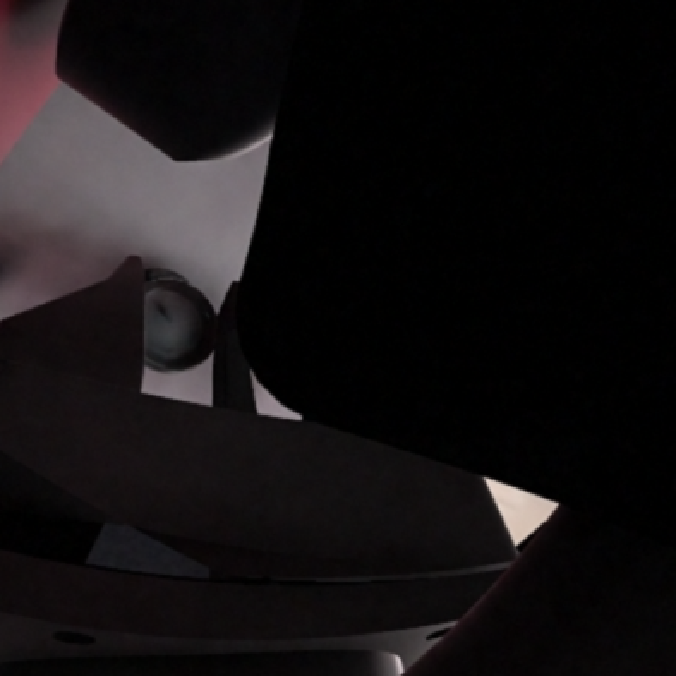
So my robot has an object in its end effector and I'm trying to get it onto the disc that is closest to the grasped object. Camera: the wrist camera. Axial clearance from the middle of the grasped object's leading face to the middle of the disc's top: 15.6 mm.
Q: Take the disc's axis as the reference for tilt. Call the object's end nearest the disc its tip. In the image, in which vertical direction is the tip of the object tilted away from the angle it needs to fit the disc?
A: Down
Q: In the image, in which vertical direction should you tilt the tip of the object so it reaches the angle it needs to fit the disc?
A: Up
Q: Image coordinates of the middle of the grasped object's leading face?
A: (169,326)
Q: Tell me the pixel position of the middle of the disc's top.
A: (157,317)
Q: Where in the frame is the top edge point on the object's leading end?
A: (163,281)
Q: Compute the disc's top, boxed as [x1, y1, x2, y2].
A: [109, 269, 203, 365]
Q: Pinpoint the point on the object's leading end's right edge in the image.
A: (215,324)
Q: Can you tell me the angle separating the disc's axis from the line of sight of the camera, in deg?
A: 16°
